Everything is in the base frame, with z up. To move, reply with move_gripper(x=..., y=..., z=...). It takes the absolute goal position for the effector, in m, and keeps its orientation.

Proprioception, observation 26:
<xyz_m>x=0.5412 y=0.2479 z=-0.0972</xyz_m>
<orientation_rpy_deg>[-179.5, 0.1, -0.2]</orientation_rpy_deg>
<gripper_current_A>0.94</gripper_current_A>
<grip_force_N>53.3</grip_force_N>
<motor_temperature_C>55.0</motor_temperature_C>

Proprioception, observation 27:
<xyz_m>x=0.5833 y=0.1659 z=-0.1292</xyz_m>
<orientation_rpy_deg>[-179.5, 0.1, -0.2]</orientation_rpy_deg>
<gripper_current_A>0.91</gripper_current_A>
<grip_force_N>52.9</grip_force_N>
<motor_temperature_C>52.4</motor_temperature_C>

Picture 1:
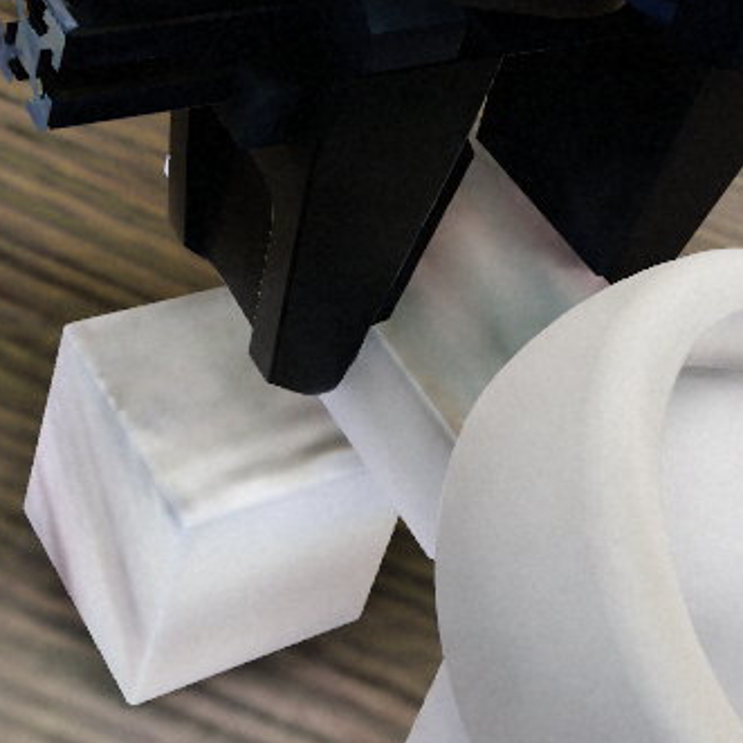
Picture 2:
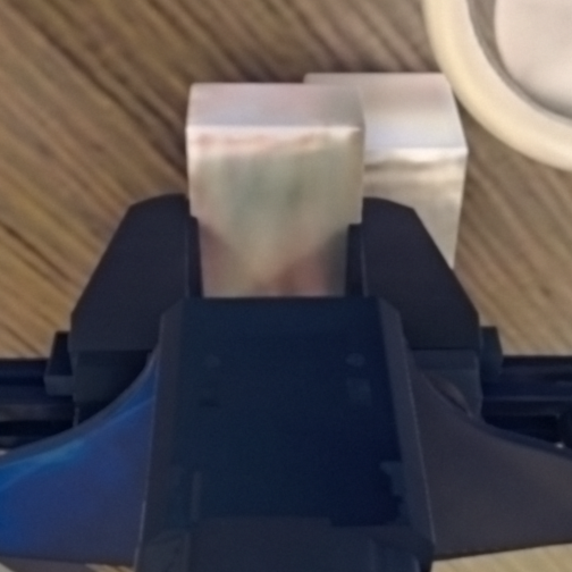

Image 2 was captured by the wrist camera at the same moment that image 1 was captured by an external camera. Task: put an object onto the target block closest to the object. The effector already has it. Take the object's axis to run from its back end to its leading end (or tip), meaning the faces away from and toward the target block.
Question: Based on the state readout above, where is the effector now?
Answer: x=0.5833 y=0.1659 z=-0.1292
